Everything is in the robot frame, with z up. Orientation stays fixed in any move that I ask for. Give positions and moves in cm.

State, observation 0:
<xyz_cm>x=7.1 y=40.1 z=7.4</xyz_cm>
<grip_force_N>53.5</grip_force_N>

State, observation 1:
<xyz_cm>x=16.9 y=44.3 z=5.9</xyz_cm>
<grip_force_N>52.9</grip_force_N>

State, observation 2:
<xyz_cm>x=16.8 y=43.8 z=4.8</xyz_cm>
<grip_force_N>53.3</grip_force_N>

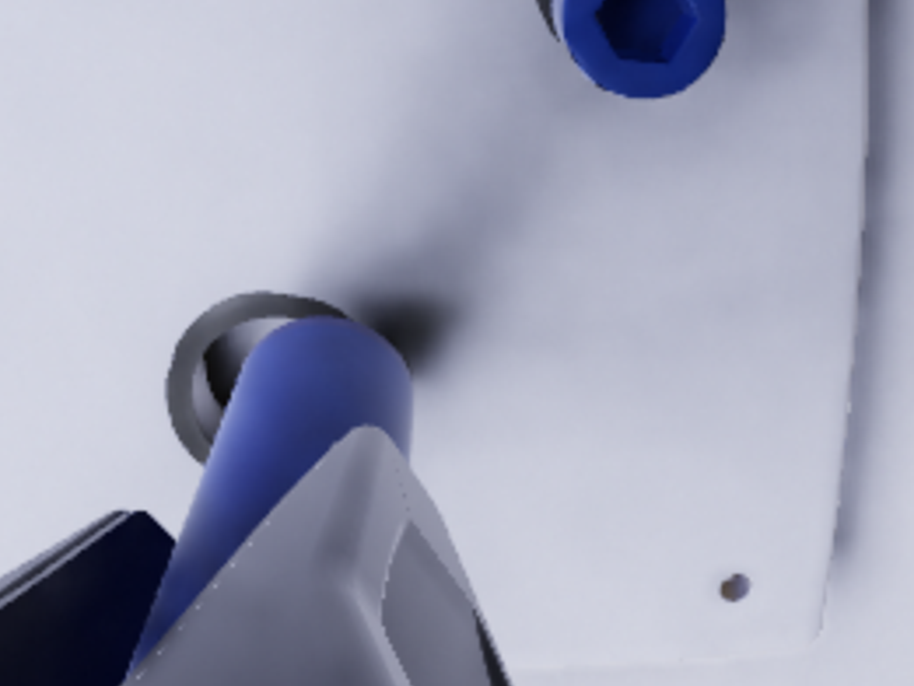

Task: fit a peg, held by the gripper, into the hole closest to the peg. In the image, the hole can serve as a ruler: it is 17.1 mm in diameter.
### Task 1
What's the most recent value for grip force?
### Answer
53.3 N
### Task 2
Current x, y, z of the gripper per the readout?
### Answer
x=16.8 y=43.8 z=4.8
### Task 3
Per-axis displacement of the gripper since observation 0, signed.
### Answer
x=9.7 y=3.7 z=-2.6
